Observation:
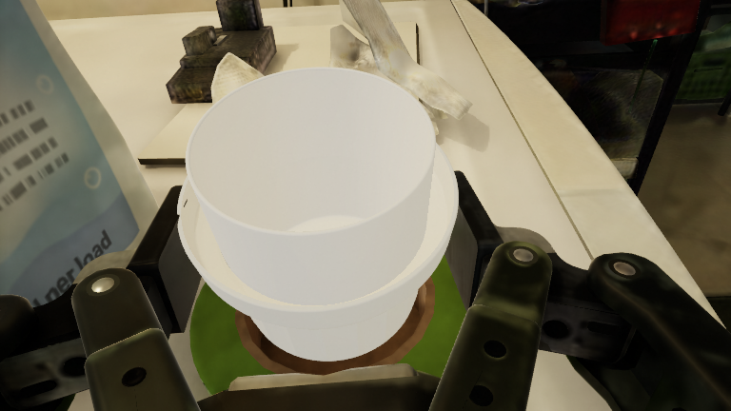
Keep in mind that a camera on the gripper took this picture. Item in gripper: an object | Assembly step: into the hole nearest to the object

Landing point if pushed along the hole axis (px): (334, 292)
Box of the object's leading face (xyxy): [249, 216, 415, 362]
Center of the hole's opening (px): (335, 292)

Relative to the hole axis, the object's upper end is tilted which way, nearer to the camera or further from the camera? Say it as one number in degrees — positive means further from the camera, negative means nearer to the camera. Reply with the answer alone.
-12

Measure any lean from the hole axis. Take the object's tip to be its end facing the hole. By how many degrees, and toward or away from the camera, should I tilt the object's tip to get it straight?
12 degrees, toward the camera.
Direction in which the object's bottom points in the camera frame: [0.02, 0.65, 0.76]
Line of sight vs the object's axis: 31 deg
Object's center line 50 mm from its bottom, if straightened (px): (312, 156)
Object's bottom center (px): (332, 280)
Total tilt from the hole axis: 12 deg
